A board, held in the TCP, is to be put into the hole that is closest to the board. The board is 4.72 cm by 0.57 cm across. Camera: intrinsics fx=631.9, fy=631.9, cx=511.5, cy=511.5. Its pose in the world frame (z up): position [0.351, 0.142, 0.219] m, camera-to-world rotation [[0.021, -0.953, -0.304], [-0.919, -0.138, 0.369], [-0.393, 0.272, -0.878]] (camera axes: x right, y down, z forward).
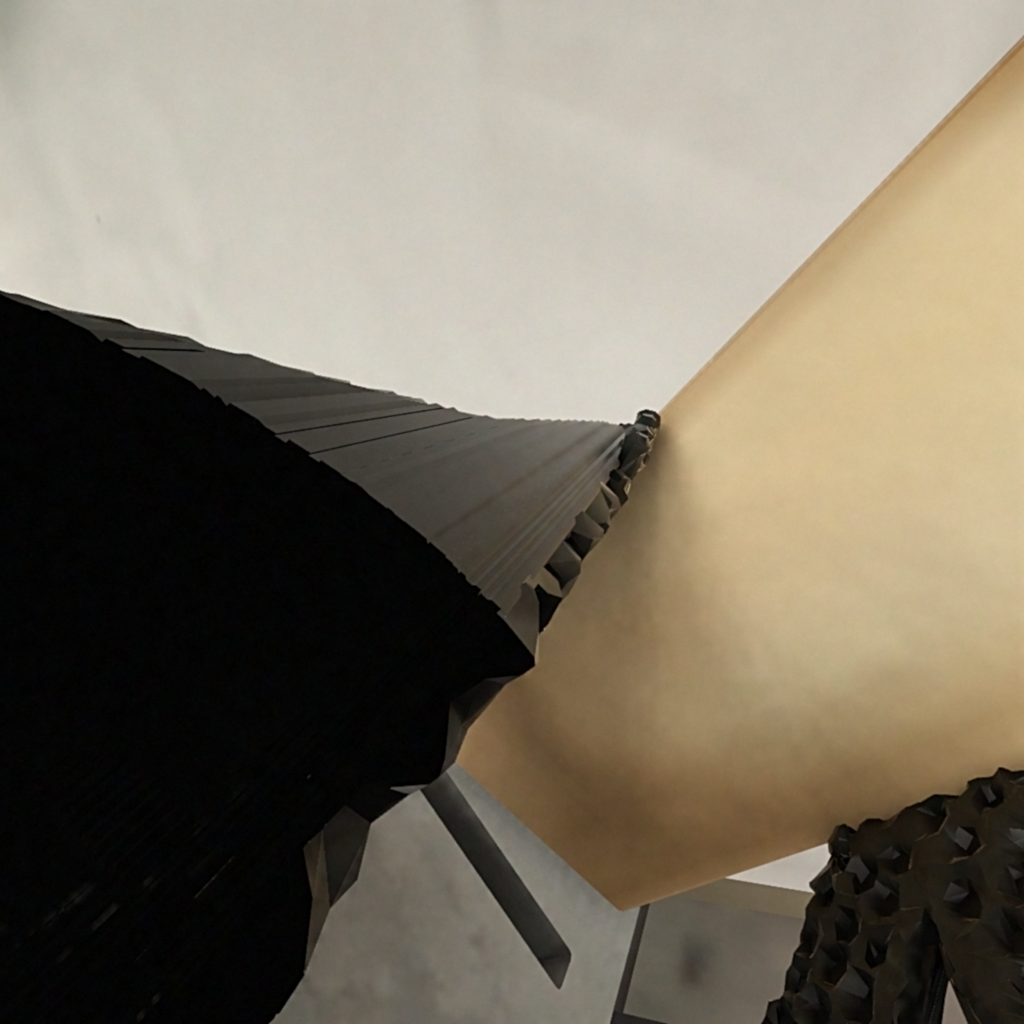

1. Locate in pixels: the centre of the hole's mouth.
(478, 845)
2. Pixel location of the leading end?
(509, 791)
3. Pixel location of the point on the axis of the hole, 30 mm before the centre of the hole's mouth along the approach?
(636, 790)
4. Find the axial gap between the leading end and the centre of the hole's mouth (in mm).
9.5 mm
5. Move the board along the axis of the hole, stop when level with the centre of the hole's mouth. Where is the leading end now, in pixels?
(466, 808)
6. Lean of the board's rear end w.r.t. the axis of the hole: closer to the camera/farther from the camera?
Closer
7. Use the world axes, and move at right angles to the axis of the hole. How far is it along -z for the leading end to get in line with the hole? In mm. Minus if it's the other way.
-2.2
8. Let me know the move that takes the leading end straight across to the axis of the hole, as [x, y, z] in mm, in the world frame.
[-4.0, -3.3, 2.2]
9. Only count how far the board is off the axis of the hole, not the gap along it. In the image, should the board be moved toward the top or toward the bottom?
Bottom
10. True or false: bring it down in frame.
True
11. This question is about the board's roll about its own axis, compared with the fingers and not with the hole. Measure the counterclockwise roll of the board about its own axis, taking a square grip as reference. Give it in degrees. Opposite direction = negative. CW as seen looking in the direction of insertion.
+0.5
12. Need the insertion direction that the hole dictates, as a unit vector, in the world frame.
[-0.64, 0.77, 0.00]
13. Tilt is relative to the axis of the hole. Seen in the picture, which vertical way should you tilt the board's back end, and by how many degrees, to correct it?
Down, 5.3°
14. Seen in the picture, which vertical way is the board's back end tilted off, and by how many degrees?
Up, 5.3°
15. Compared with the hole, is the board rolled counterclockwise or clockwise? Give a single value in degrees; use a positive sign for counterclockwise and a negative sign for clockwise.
+6.6
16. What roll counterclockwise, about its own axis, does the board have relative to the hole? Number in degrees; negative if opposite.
+6.6
